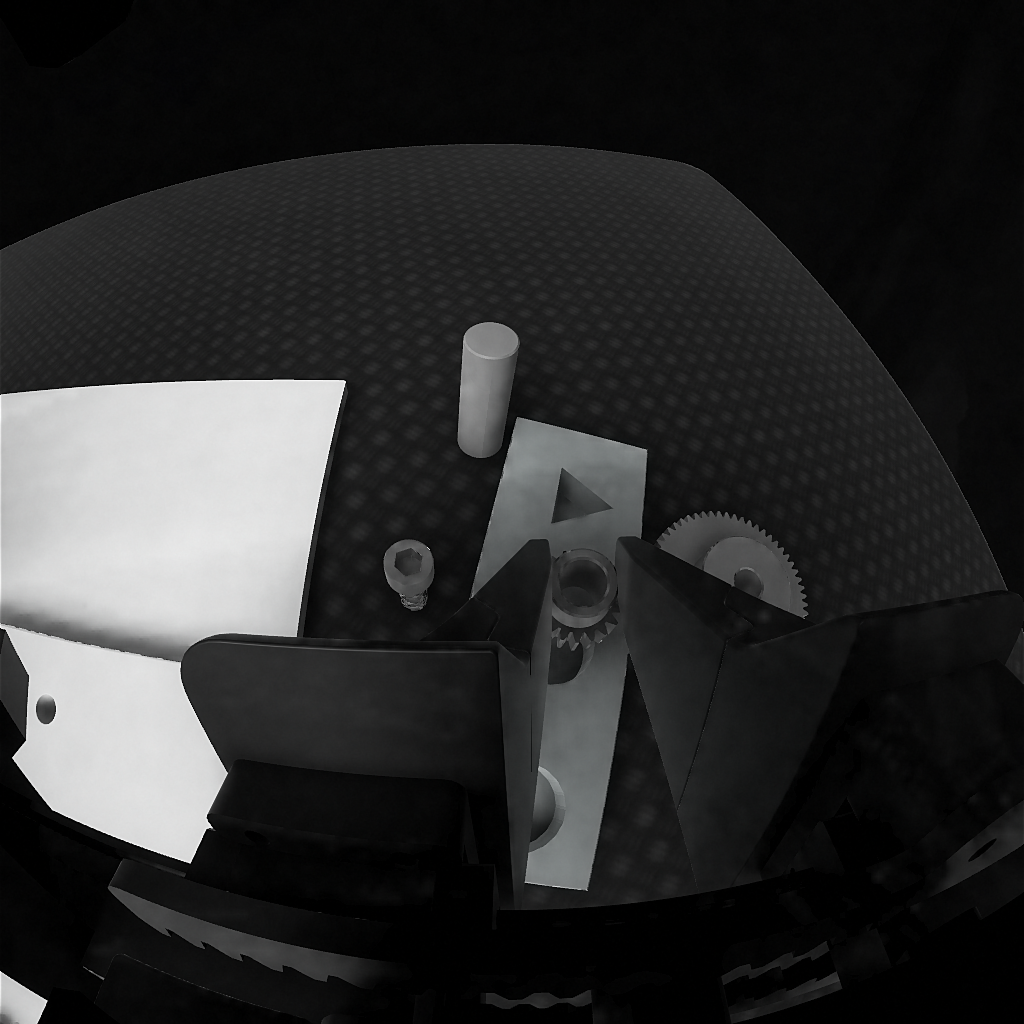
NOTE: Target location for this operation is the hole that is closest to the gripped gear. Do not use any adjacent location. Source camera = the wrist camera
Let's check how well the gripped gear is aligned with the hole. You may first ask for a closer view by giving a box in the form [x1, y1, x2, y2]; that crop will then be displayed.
[480, 520, 680, 720]
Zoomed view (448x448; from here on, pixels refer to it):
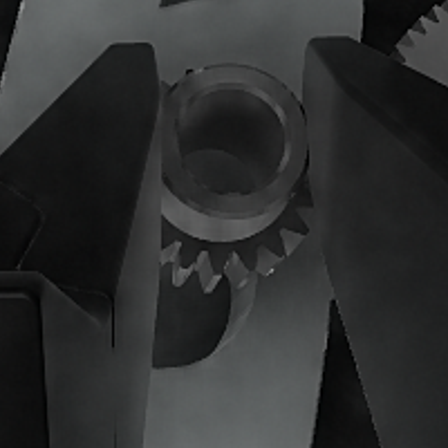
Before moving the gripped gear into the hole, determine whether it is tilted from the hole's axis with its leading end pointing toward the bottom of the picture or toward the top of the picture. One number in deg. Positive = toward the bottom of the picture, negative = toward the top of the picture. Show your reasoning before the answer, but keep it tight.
Leading end at (210, 193)
20 mm back along its center line: (231, 140)
If it were straight, that would be at (257, 126)
The difference has a component of 13.6 px toward the bottom of the picture
At about 9.73 px/mm, that's 13.6 / 9.73 = 1.4 mm
Its back end leans asin(1.4 / 20) = 4° that way, so its leading end points toward the top of the picture
=> -4
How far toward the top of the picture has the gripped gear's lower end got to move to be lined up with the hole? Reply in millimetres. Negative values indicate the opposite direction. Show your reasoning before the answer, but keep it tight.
Leading end at (210, 193), hole at (158, 269)
Gap along the axis ≈ 10.2 mm
Pushed straight in, it lands at (190, 220)
Its miss has a component of 49.7 px toward the top of the picture
Scale that way ≈ 8.06 px/mm
Offset = 49.7 / 8.06 = 6.2 mm
=> -6.2
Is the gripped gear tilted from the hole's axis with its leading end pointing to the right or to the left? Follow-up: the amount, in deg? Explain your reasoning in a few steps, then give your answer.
Leading end at (210, 193)
20 mm back along its center line: (231, 140)
If it were straight, that would be at (257, 126)
The difference has a component of 26.0 px to the left
At about 10.09 px/mm, that's 26.0 / 10.09 = 2.6 mm
Its back end leans asin(2.6 / 20) = 7° that way, so its leading end points to the right
=> 7° right
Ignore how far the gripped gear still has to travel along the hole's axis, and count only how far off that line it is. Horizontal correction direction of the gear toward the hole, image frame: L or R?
L
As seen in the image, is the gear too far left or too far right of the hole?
Too far right
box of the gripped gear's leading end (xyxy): [109, 98, 309, 292]
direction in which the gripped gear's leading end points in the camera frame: [0.01, 0.42, 0.91]
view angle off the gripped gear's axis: 16°
